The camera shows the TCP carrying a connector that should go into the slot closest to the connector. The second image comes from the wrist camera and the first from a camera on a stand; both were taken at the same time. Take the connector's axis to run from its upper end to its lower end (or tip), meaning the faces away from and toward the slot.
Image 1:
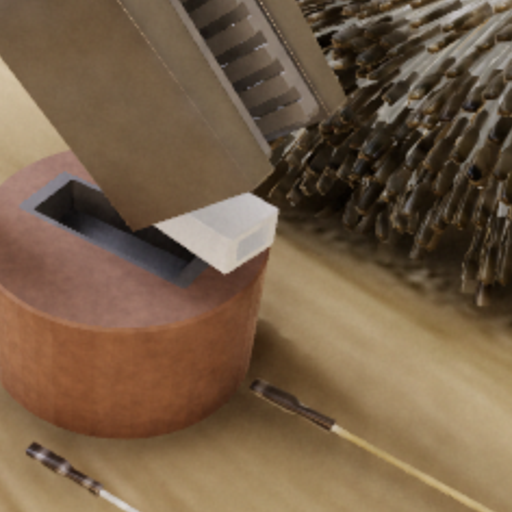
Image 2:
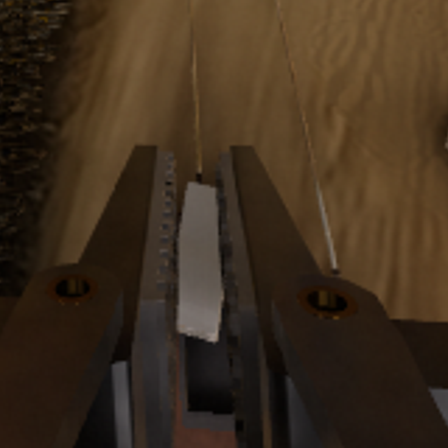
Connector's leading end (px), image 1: (180, 214)
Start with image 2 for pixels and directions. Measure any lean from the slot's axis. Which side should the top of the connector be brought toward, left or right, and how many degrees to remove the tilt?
Left, 2°
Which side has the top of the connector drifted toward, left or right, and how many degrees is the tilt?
Right, 2°
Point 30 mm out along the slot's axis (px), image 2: (203, 290)
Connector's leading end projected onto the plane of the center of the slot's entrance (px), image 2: (203, 271)
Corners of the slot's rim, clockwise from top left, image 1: (32, 209), (72, 178), (212, 241), (173, 278)
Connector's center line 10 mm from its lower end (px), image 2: (200, 247)
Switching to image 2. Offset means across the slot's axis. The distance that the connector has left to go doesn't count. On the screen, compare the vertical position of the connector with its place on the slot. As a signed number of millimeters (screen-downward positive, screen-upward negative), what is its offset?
-11 mm
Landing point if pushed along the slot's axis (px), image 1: (177, 248)
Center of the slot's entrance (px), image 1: (119, 225)
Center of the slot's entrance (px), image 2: (210, 328)
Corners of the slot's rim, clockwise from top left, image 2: (181, 254), (232, 255), (244, 415), (186, 410)
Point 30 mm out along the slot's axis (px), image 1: (124, 56)
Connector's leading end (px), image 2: (202, 262)
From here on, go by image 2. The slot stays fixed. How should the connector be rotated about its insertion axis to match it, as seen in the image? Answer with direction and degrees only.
counterclockwise 12 degrees
